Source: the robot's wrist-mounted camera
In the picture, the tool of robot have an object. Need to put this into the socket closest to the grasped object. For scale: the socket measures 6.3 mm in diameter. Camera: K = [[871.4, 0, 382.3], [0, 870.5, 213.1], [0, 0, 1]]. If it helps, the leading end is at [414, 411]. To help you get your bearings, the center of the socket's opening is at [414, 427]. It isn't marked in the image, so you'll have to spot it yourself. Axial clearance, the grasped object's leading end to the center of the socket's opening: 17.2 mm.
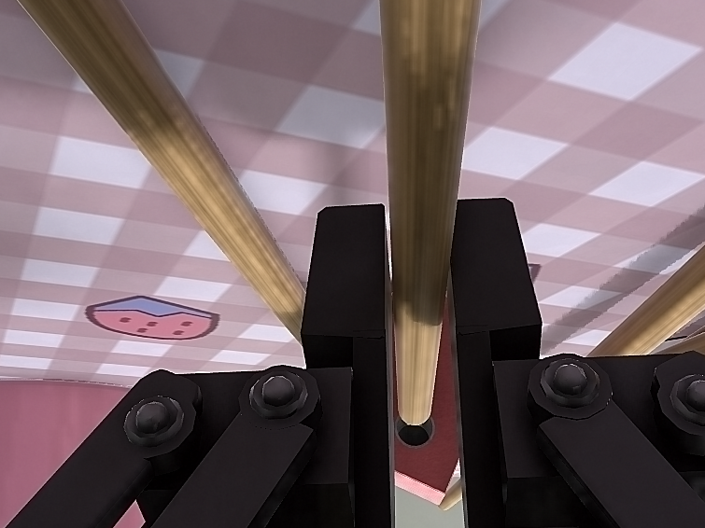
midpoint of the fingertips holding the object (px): [416, 235]
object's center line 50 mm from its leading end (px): [419, 288]
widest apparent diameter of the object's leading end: 33 px
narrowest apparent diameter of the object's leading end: 32 px
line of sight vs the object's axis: 15°
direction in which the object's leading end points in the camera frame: [0.02, 0.47, 0.88]
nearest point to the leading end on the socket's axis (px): [417, 409]
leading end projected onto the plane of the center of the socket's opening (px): [412, 429]
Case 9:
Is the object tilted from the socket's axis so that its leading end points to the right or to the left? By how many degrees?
right, 1°
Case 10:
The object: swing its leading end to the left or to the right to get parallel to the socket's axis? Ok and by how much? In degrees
left, 1°
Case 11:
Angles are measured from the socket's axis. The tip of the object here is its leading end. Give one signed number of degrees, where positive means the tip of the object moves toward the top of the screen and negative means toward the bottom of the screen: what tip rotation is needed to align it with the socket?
5
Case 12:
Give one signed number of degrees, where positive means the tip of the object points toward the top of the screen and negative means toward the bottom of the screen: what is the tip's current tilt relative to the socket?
-5
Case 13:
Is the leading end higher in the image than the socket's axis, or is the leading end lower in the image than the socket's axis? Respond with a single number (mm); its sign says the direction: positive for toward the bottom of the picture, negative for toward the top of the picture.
0.3
